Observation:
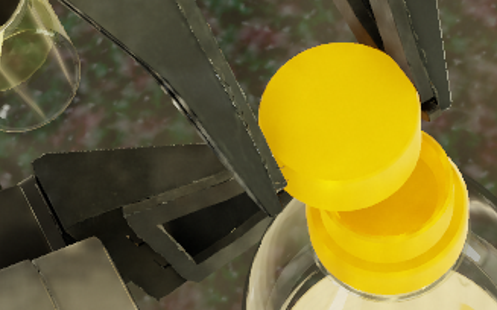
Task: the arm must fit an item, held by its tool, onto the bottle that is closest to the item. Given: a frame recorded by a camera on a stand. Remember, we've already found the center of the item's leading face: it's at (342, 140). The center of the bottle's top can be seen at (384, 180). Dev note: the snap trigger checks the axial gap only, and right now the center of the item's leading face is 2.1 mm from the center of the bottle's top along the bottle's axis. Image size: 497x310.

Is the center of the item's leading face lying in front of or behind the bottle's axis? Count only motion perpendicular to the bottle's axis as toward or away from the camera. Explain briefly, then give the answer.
Leading end at (342, 140), bottle at (384, 180)
Gap along the axis ≈ 2.1 mm
Pushed straight on, it lands at (342, 145)
Its miss has a component of 38.7 px away from the viewer
Scale that way ≈ 4.83 px/mm
Offset = 38.7 / 4.83 = 8.0 mm
Answer: Behind
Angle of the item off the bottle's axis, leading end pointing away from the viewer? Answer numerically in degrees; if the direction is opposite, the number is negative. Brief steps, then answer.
Leading end at (342, 140)
10 mm back along its center line: (338, 116)
If it were straight, that would be at (338, 116)
The difference has a component of 0.5 px away from the viewer
At about 4.96 px/mm, that's 0.5 / 4.96 = 0.1 mm
Its upper end leans asin(0.1 / 10) = 1° that way, so its leading end points toward the viewer
Answer: -1
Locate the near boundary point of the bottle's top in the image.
(391, 243)
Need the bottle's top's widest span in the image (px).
136 px
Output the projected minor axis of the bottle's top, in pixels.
123 px
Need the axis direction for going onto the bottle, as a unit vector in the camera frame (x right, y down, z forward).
[0.20, 0.38, 0.90]
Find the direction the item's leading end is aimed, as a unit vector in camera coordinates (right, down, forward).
[0.20, 0.39, 0.90]
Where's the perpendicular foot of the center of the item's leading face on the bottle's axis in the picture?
(384, 175)
